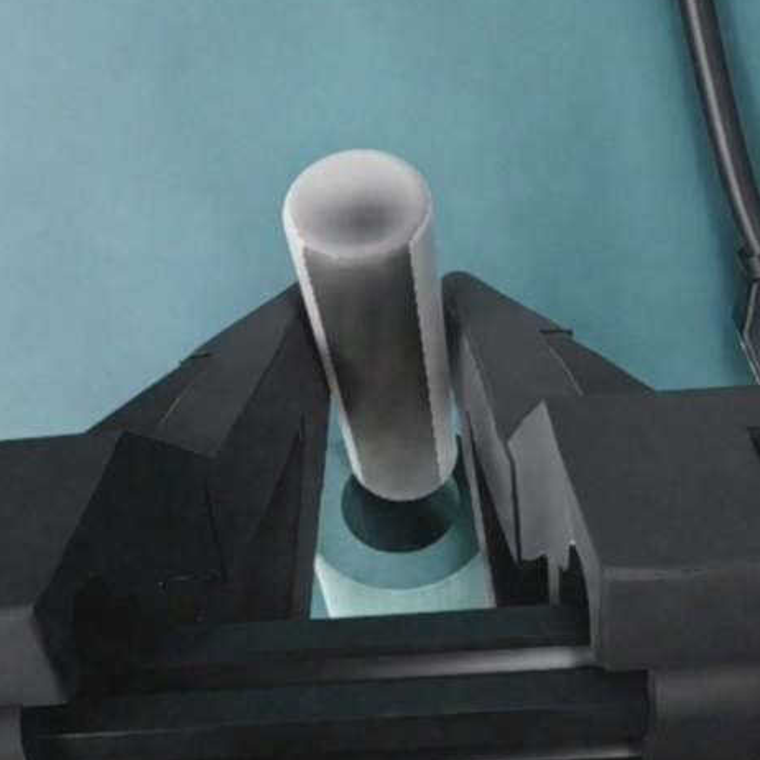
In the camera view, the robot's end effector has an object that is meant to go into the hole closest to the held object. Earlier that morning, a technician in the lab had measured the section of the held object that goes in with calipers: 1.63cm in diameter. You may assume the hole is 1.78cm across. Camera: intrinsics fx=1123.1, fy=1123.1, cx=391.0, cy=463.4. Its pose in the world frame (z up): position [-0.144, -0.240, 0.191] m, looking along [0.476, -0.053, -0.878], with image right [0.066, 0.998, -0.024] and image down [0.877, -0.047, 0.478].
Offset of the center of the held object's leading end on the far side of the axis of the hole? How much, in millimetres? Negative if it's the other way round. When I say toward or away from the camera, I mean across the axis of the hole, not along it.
7
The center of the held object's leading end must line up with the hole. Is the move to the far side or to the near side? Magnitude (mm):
7 mm to the near side
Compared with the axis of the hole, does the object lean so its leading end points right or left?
right
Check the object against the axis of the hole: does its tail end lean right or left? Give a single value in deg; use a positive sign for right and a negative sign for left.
-2
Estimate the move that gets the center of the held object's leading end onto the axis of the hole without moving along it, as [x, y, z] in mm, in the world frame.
[3.5, -0.9, 5.8]
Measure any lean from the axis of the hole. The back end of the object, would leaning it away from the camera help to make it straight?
Yes
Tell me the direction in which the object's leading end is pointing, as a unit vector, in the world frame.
[0.83, 0.02, -0.56]
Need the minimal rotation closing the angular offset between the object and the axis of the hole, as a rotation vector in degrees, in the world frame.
[-1, -3, -1]
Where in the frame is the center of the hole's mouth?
(399, 501)
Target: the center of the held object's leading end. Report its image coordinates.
(404, 457)
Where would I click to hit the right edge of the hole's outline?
(458, 493)
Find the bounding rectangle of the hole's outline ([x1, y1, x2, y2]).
[340, 451, 459, 553]
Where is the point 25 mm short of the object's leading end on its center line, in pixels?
(389, 369)
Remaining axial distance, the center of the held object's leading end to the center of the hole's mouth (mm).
1 mm
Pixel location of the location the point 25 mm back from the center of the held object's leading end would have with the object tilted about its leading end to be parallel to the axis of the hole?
(393, 361)
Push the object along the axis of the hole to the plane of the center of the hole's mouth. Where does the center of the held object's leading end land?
(405, 462)
